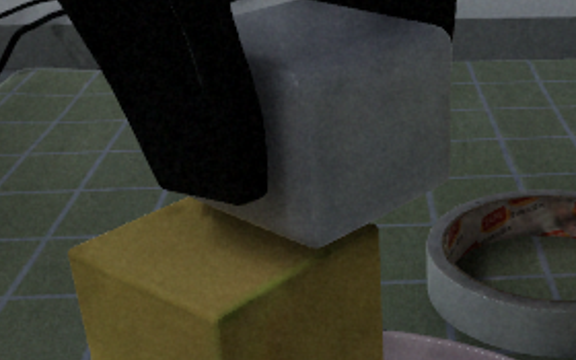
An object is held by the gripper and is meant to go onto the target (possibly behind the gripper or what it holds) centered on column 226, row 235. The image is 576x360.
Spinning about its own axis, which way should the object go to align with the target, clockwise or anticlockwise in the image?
It should go anticlockwise.
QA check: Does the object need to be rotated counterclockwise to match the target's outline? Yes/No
Yes
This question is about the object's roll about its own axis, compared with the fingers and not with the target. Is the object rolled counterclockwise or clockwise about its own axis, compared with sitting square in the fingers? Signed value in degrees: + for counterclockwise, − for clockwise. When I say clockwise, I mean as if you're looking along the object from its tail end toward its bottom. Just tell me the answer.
-1
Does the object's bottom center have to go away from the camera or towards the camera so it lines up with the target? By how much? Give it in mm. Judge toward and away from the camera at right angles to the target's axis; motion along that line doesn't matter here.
Towards, 9 mm
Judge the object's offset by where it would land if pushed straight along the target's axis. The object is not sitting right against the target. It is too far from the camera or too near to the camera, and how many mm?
Too far from the camera, by 9 mm.
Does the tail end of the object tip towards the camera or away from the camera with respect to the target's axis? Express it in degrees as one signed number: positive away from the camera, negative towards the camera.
-1
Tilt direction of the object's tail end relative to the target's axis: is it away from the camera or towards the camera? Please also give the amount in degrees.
Towards, 1°
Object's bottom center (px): (314, 190)
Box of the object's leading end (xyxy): [170, 139, 454, 258]
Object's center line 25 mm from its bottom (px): (304, 40)
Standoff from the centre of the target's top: 2 mm
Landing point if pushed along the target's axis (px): (315, 202)
